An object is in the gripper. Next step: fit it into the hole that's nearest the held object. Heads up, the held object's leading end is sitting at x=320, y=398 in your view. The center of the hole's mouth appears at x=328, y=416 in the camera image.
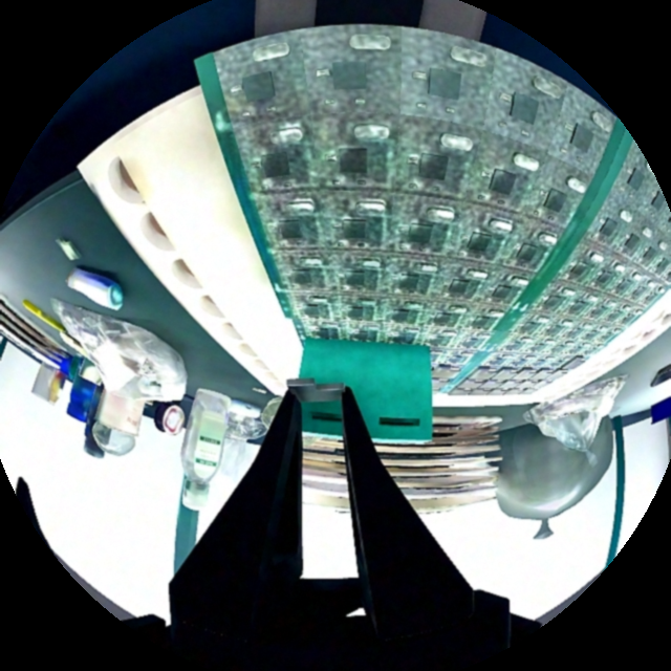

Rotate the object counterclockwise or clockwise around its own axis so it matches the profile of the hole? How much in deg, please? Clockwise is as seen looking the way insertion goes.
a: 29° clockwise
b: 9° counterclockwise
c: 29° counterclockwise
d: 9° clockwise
d
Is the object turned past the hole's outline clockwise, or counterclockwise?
counterclockwise
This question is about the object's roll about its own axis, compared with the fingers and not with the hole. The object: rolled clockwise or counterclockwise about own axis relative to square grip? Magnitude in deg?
1° counterclockwise
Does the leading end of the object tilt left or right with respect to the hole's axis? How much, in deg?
2° left
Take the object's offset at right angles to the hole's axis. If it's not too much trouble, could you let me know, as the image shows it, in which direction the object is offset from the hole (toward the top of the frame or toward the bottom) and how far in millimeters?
Toward the top of the frame, 3.2 mm
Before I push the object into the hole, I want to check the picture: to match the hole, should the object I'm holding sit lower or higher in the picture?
lower
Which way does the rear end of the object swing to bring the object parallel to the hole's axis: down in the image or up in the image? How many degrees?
2° down
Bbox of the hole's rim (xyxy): [307, 411, 350, 422]
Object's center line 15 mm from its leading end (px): x=316, y=386
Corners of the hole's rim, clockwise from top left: x=308, y=411, x=350, y=415, x=349, y=422, x=307, y=418
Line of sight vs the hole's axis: 11°
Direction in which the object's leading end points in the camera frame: [0.02, 0.51, 0.86]
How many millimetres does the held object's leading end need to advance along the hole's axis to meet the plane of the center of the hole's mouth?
Can't tell exactly from nearly end-on: probably 12 to 25 mm. A look from the side would settle it.
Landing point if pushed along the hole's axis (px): x=325, y=410
